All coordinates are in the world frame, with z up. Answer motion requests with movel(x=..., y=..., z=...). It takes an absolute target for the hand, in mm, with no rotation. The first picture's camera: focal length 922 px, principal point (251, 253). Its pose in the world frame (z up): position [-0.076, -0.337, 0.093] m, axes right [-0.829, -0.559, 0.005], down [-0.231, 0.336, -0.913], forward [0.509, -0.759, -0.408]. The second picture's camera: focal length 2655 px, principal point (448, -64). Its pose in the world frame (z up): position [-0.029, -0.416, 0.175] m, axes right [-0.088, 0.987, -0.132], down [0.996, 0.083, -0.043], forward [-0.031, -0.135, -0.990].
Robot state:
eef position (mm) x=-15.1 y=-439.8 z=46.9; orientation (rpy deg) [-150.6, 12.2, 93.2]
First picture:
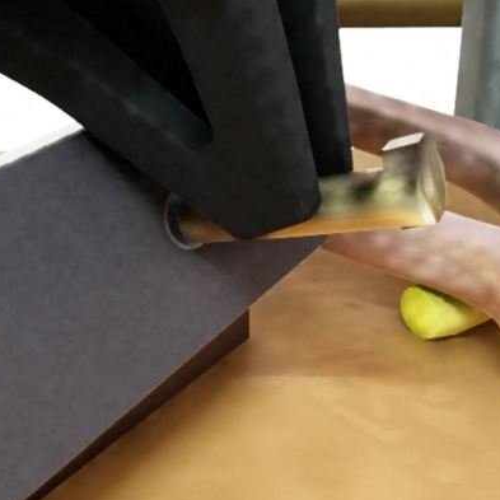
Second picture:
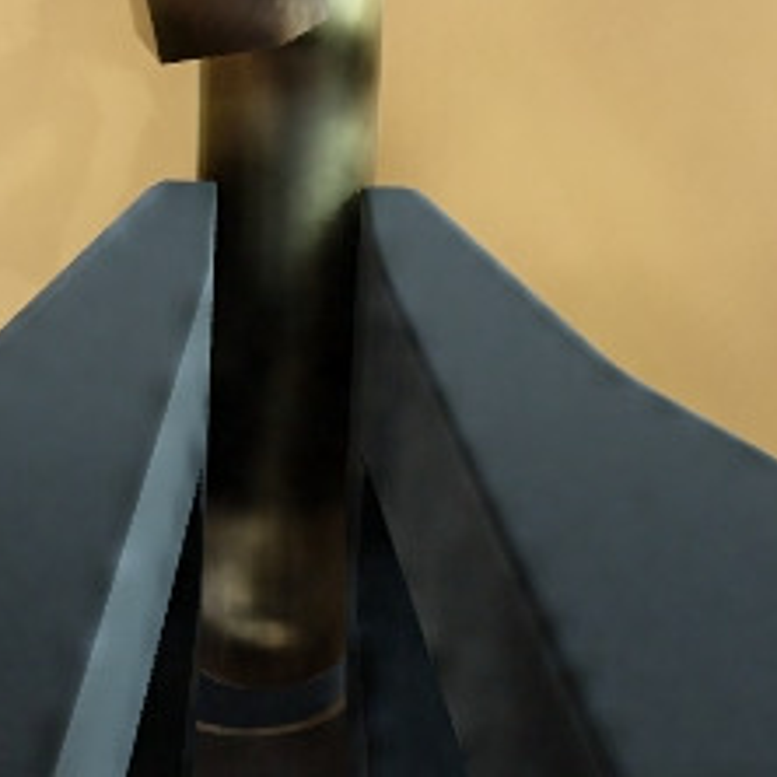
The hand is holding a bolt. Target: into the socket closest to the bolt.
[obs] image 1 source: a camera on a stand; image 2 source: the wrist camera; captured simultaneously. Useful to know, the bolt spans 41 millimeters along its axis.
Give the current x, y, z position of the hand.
x=-15.1 y=-439.8 z=46.9

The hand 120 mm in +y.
movel(x=-15.1, y=-319.8, z=46.9)
